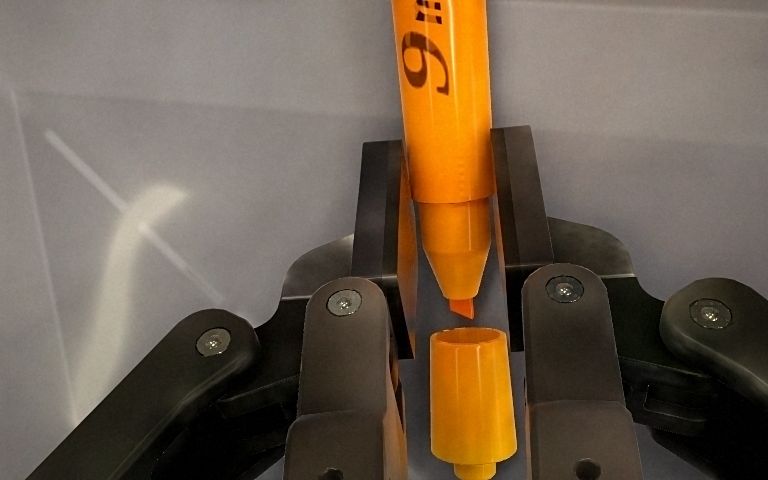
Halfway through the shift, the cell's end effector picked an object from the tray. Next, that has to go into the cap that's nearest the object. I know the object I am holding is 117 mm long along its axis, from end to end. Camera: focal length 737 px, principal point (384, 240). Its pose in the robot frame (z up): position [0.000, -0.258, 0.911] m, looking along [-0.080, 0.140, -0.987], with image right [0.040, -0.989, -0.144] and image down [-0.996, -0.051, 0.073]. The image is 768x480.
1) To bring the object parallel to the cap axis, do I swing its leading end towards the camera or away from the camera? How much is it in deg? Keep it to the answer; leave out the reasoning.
Towards, 9°

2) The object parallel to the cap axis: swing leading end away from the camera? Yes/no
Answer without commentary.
No

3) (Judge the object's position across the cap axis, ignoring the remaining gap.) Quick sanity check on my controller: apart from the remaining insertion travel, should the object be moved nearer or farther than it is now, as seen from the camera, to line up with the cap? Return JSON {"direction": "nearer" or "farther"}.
{"direction": "farther"}

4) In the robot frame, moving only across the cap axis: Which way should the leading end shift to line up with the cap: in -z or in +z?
-z

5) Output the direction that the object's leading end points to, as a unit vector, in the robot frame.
[-0.98, -0.11, -0.19]

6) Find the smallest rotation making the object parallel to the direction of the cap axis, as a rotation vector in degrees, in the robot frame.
[-1, 9, -1]

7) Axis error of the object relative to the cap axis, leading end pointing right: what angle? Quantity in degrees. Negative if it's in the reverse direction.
1

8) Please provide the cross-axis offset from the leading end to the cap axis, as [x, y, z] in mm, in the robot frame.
[0.1, -0.3, -1.9]

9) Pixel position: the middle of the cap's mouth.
(467, 335)

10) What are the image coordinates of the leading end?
(465, 317)

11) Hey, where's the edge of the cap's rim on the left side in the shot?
(435, 336)

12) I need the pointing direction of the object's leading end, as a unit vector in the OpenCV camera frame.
[0.10, 0.96, 0.25]

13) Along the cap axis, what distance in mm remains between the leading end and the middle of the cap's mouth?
4.2 mm

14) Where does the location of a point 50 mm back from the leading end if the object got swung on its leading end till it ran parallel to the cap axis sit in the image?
(451, 73)

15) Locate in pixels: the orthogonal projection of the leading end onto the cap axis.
(466, 315)

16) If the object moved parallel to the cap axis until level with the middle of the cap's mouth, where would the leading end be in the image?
(466, 337)
